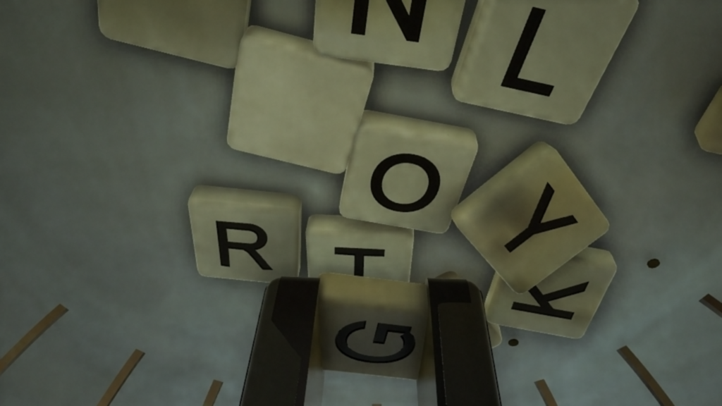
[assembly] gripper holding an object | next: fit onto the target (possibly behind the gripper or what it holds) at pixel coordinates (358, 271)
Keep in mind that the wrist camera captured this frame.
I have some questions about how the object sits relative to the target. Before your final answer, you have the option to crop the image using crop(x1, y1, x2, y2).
crop(240, 66, 580, 406)
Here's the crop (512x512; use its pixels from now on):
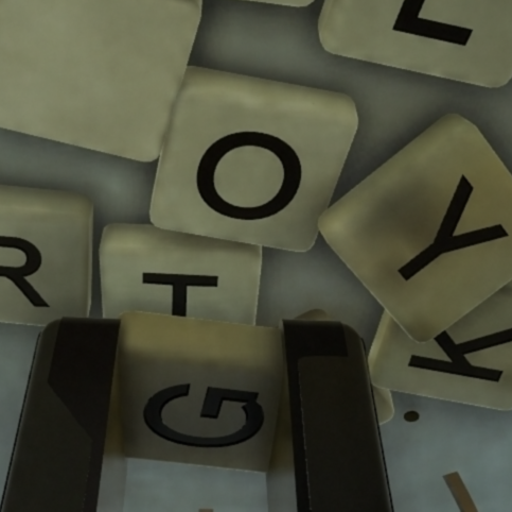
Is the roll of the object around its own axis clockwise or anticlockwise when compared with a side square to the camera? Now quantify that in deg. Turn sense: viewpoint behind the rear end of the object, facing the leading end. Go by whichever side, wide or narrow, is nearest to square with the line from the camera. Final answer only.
8° clockwise
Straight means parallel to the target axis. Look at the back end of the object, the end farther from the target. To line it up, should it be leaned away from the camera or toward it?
Toward it
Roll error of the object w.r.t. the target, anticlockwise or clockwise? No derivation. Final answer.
Clockwise
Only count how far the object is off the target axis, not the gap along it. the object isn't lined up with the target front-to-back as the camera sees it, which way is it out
forward, toward the camera
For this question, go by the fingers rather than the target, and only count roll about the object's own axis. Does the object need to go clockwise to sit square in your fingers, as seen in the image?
No
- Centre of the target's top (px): (178, 308)
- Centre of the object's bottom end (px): (202, 377)
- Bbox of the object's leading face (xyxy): [102, 305, 317, 438]
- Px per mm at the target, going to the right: 8.3
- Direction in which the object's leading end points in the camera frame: [0.04, -0.67, 0.74]
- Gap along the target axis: 15 mm
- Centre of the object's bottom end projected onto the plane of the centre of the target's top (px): (206, 273)
